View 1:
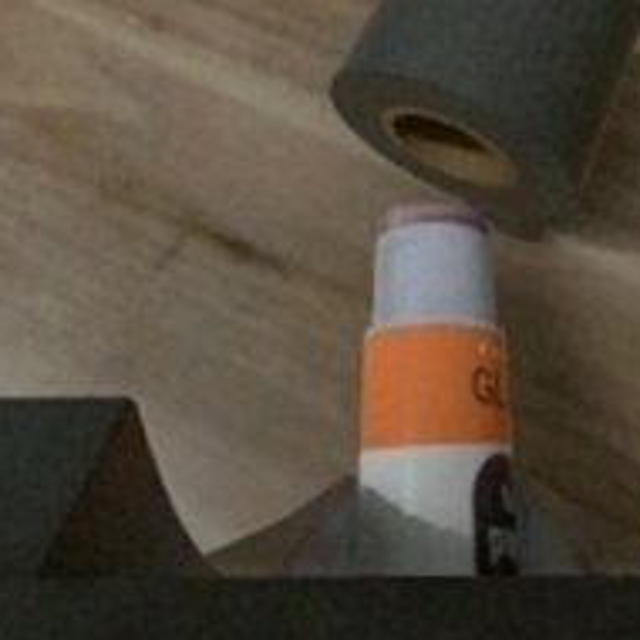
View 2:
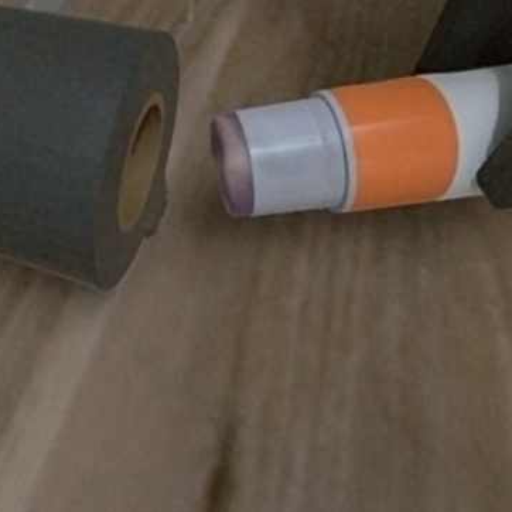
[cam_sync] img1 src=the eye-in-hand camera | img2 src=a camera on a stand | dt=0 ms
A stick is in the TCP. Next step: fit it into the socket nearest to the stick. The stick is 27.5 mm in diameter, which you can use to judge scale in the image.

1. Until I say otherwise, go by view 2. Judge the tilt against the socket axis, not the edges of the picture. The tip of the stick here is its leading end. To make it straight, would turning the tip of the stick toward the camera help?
No

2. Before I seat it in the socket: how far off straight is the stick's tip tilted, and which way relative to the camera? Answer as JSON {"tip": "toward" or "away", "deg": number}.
{"tip": "toward", "deg": 14}

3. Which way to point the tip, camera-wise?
Away from the camera.

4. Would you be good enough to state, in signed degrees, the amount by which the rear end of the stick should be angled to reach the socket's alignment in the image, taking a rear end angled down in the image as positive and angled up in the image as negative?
+22°

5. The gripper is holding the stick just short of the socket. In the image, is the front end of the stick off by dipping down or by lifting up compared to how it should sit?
down

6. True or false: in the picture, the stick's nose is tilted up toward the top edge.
False

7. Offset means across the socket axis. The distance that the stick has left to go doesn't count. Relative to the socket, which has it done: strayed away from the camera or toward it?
away

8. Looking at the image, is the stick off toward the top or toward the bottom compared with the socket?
It's off toward the top of the image.

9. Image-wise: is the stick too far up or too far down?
Too far up

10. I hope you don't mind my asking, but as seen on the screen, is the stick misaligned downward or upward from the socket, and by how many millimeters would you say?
Upward, 3.0 mm
